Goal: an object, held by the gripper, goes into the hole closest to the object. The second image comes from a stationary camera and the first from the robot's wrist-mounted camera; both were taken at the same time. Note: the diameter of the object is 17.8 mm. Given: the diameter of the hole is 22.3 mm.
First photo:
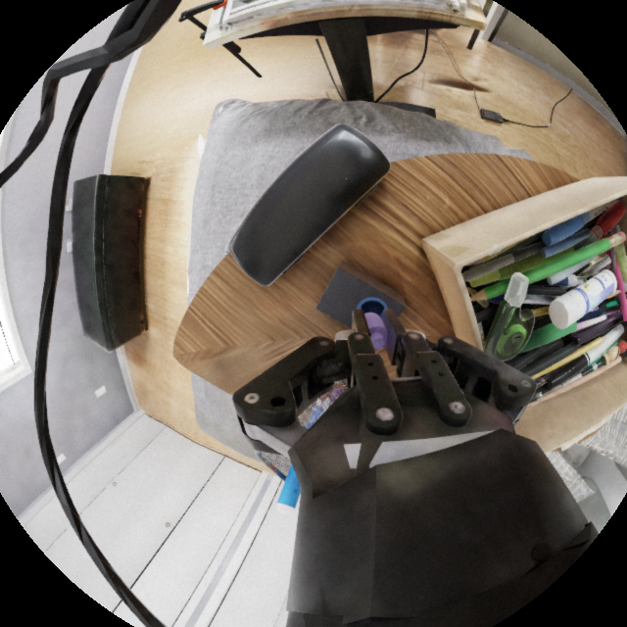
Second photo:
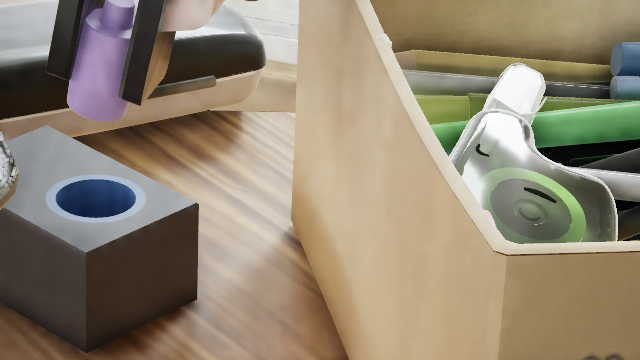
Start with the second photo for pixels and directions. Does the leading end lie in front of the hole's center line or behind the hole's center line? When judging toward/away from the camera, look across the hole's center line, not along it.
Behind

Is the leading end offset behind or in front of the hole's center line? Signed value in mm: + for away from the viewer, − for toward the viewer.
3.3

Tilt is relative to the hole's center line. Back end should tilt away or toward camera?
away

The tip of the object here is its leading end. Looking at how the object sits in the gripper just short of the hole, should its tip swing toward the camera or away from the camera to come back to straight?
Its tip should swing 3° toward the camera.

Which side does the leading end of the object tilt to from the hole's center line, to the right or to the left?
Left

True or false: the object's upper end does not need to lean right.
true
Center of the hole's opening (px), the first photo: (372, 313)
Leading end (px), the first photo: (369, 322)
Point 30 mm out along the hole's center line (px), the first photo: (370, 328)
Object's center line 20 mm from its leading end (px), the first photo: (374, 334)
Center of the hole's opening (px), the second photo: (95, 198)
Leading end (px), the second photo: (96, 106)
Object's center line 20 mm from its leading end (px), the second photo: (110, 43)
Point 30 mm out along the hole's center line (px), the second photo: (95, 101)
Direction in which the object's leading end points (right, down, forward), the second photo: [-0.24, 0.84, 0.49]
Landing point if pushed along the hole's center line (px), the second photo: (96, 192)
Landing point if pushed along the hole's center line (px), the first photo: (371, 309)
